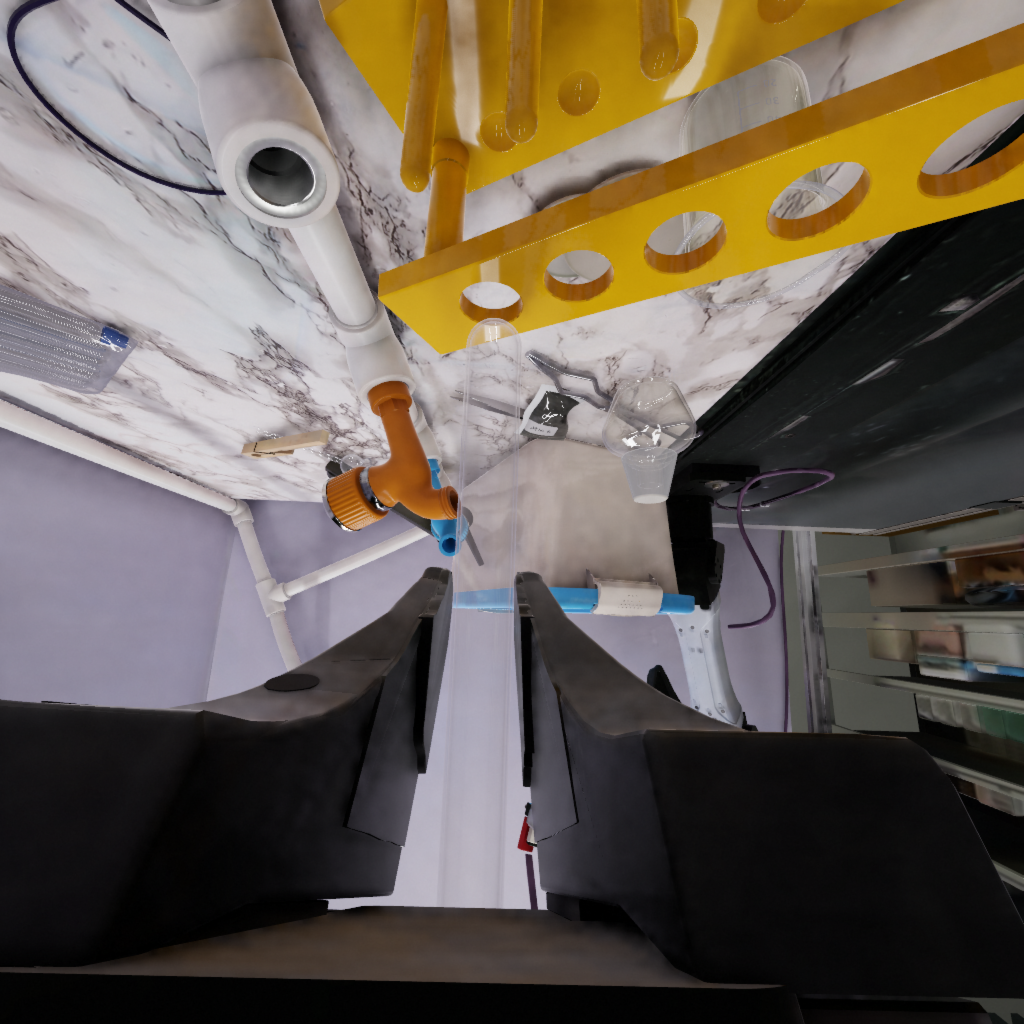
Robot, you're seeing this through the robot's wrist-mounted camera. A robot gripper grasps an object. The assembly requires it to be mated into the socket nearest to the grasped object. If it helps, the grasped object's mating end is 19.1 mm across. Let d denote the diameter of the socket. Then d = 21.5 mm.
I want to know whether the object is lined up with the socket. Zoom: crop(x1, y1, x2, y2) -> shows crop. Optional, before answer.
crop(380, 220, 700, 540)
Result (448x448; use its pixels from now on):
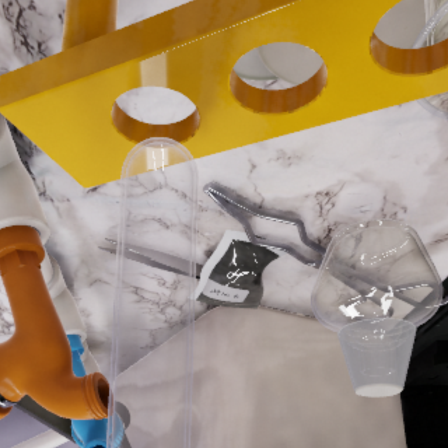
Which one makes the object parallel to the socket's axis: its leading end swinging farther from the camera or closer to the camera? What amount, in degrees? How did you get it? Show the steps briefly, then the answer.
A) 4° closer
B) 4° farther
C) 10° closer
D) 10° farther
If it were straight, the object would be seen about 54° from end-on
It's seen about 58° from end-on
Its rear end leans 58 - 54 = 4° farther from the camera, so its leading end points closer to the camera
Answer: B
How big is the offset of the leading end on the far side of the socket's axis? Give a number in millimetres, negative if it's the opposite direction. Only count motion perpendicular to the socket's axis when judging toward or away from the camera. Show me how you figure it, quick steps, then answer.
Leading end at (161, 143), socket at (155, 119)
Gap along the axis ≈ 4.7 mm
Pushed straight in, it lands at (162, 127)
Its miss has a component of 7.6 px farther from the camera
Scale that way ≈ 2.62 px/mm
Offset = 7.6 / 2.62 = 2.9 mm
Answer: 2.9
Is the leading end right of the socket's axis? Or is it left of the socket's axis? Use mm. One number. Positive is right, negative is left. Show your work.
Leading end at (161, 143), socket at (155, 119)
Gap along the axis ≈ 4.7 mm
Pushed straight in, it lands at (162, 127)
Its miss has a component of 7.4 px right
Scale that way ≈ 3.96 px/mm
Offset = 7.4 / 3.96 = 1.9 mm
Answer: 1.9
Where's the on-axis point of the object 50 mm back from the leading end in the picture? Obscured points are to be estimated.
(153, 334)
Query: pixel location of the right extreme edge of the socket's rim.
(199, 122)
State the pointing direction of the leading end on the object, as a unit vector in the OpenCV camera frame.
[0.03, -0.99, 0.16]
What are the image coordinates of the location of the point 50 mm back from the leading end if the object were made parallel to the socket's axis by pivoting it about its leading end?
(152, 329)
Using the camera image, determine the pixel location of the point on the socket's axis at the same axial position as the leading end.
(154, 135)
